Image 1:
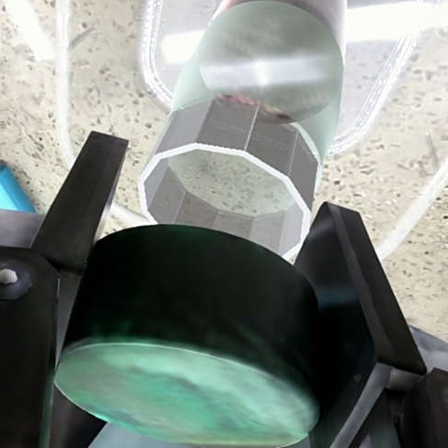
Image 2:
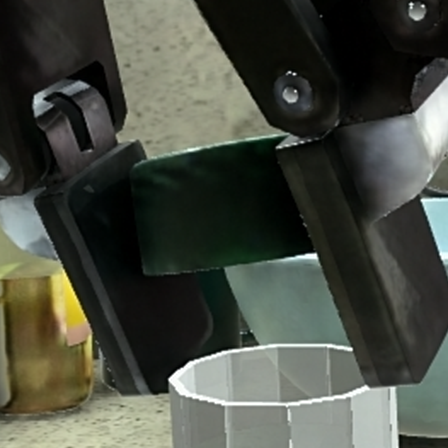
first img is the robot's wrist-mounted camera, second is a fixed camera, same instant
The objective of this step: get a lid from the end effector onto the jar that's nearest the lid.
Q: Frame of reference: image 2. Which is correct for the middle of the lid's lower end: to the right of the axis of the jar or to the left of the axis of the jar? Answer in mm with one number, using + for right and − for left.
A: -0.3
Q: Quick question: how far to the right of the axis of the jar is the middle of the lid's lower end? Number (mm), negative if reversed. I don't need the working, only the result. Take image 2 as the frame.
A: -0.3
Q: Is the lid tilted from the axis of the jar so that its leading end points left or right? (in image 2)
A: right
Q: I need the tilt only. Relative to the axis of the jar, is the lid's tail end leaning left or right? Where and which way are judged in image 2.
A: left
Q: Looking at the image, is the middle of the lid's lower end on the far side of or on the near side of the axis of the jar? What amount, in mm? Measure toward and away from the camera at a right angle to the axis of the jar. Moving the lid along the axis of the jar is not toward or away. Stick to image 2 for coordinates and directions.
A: 0.1 mm to the near side
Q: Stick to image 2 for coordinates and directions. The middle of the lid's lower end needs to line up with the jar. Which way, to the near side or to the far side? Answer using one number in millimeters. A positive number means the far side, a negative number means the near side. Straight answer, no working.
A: 0.1
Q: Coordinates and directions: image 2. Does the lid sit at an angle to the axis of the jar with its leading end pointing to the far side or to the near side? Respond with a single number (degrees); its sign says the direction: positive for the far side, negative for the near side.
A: -6.1
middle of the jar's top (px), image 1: (220,212)
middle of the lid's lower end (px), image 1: (196,294)
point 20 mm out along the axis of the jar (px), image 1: (192,300)
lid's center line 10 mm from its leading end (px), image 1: (186,353)
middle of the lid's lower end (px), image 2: (273,255)
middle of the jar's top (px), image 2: (281,371)
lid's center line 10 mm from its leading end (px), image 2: (263,193)
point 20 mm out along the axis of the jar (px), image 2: (274,248)
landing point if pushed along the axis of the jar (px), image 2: (279,371)
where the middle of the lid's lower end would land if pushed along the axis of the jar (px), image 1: (222,211)
